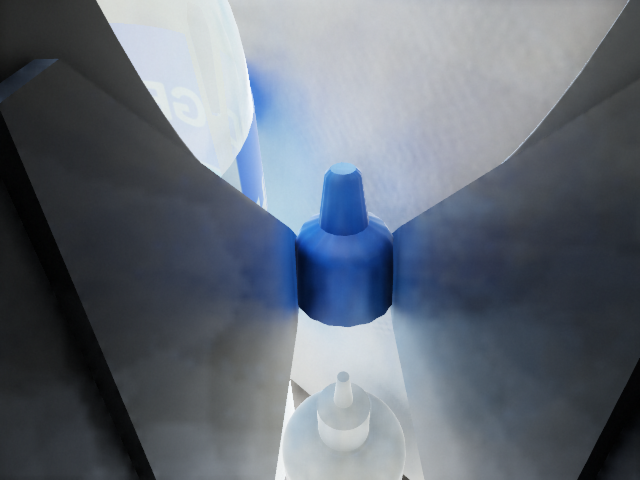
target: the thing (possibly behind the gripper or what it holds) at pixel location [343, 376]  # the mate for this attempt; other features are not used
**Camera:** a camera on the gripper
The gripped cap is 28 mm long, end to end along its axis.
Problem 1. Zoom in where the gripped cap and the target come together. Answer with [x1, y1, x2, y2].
[230, 130, 500, 400]
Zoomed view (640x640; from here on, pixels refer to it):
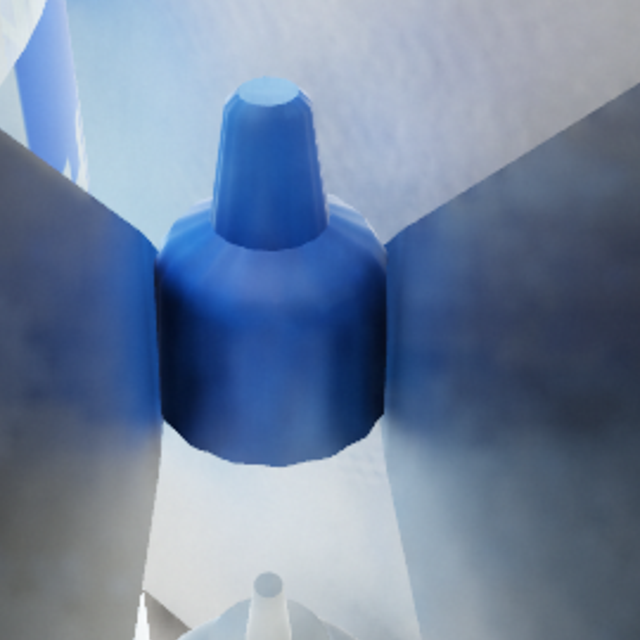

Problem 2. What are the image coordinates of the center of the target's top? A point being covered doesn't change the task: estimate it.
x=268, y=584

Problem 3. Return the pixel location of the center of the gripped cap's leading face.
x=272, y=383

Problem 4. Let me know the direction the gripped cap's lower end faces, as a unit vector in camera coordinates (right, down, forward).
[0.04, 0.81, 0.58]

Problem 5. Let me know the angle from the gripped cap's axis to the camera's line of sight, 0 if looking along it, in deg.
49

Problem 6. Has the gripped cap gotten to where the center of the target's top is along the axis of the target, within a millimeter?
no

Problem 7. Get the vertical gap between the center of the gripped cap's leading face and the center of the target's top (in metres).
0.032

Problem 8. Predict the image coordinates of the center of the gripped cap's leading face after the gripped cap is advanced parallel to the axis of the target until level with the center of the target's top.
x=272, y=582

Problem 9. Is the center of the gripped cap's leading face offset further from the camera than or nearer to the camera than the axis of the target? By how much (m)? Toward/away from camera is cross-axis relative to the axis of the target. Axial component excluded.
0.000 m

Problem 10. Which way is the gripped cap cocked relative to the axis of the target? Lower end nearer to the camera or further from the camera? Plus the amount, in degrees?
9° nearer
